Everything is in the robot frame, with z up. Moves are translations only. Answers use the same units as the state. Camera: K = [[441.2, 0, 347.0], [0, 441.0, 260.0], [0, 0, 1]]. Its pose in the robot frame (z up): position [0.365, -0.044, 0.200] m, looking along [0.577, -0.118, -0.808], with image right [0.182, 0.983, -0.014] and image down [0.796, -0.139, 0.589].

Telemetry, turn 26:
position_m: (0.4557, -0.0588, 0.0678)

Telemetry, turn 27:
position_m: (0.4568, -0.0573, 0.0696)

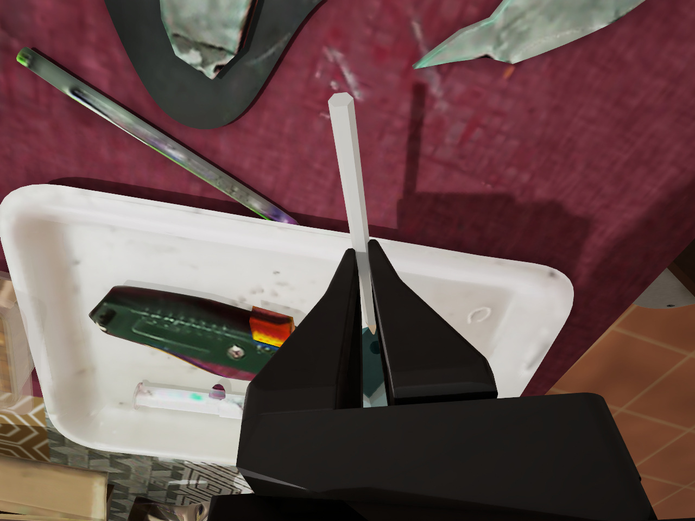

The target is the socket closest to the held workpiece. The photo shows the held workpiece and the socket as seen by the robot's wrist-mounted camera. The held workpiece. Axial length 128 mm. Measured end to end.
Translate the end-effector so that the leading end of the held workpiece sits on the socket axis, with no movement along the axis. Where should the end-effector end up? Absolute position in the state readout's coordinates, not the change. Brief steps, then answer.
Now at (0.4568, -0.0573, 0.0696)
Move by (0.0020, 0.0009, 0.0058)
x: 0.4568 + 0.0020 = 0.4588
y: -0.0573 + 0.0009 = -0.0564
z: 0.0696 + 0.0058 = 0.0754
Answer: (0.4588, -0.0564, 0.0754)
